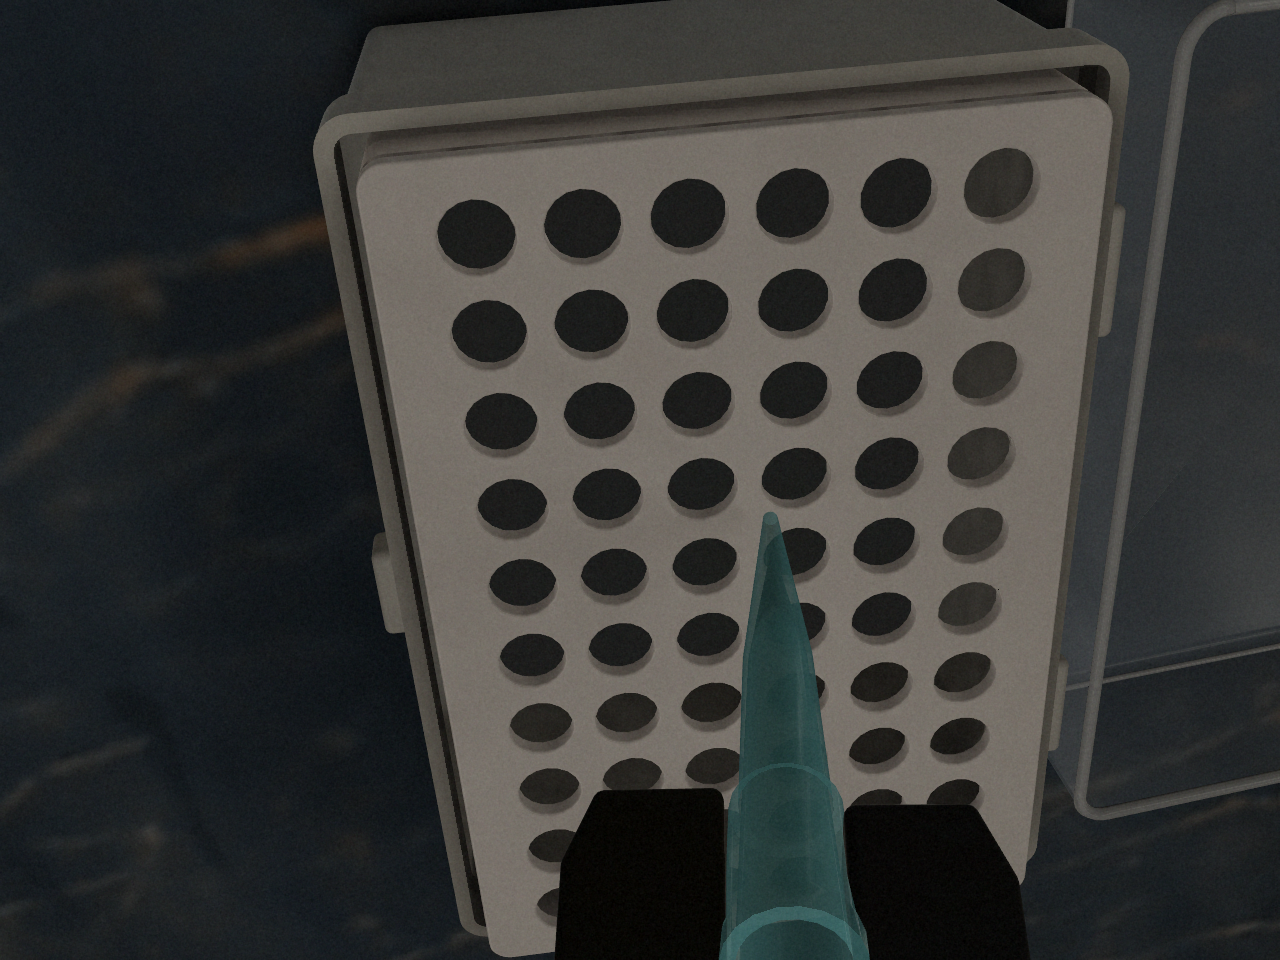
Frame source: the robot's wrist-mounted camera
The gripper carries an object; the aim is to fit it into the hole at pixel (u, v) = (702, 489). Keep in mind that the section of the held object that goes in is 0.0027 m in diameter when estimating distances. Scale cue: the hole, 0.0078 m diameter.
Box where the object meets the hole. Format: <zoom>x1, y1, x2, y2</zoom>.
<zoom>600, 370, 950, 720</zoom>
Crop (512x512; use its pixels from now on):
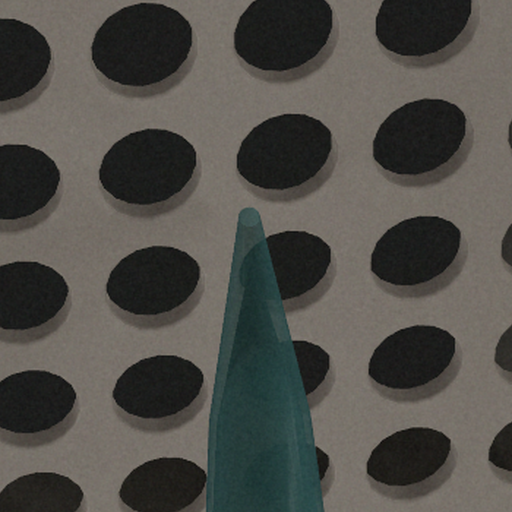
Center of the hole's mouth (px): (150, 174)
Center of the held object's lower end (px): (249, 216)
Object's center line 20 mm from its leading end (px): (255, 338)
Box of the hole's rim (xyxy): [99, 130, 200, 217]
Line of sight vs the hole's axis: 32°
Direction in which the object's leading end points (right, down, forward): [0.07, -0.37, 0.93]
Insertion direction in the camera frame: [-0.11, -0.50, 0.86]
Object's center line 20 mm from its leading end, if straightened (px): (306, 376)
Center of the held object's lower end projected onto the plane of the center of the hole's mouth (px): (239, 188)
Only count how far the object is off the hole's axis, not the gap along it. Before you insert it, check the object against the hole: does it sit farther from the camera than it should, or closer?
Farther
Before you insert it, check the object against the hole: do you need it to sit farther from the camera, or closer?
Closer
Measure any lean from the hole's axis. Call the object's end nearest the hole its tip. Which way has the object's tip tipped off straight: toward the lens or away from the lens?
Away from the lens, by 11°.
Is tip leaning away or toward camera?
away
